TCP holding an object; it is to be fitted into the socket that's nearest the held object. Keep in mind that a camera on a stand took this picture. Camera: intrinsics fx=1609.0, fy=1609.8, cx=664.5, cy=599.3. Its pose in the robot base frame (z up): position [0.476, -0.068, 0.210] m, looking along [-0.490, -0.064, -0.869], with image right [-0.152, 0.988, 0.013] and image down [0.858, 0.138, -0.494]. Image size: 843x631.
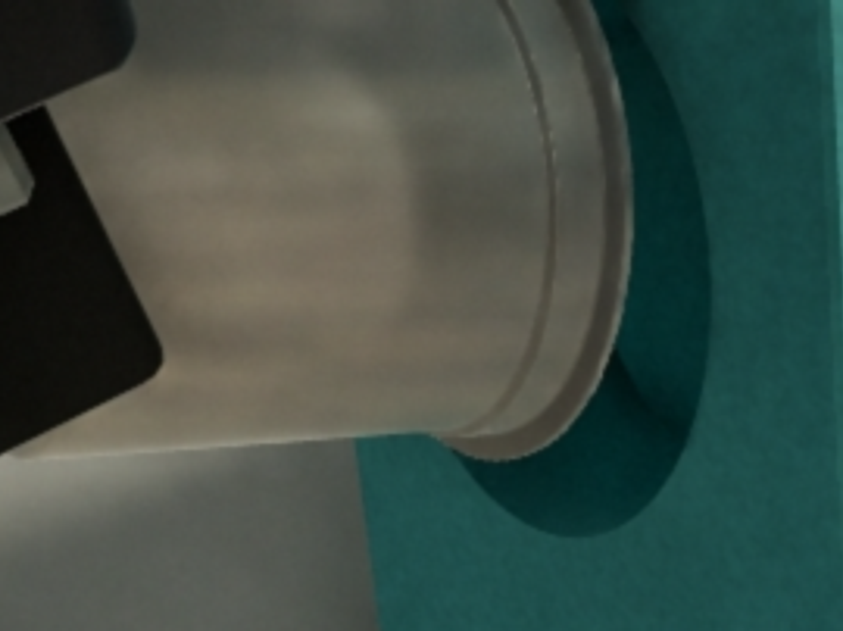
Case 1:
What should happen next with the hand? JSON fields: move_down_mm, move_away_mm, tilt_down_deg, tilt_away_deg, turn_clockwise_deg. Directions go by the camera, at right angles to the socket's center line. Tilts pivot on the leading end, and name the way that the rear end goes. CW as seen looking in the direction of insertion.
{"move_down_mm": 6.8, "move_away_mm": -1.9, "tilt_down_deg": 2, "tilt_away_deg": 1, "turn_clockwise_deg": 0}
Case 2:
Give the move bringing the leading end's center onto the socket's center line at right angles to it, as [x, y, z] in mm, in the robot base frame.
[5.4, 2.9, -3.4]
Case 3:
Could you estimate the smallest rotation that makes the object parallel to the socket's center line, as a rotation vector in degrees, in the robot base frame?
[1, 2, 1]
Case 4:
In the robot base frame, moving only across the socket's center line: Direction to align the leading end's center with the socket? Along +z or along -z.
-z
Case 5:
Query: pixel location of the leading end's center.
(465, 185)
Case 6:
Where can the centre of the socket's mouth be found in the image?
(524, 255)
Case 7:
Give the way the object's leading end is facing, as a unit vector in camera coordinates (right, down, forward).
[0.78, -0.21, 0.59]
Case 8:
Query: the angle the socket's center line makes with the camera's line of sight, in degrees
57
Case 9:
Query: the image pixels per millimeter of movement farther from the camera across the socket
5.9
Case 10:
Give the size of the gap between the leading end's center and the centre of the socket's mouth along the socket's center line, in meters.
0.0041
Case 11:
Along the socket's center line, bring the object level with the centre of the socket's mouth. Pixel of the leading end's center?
(502, 181)
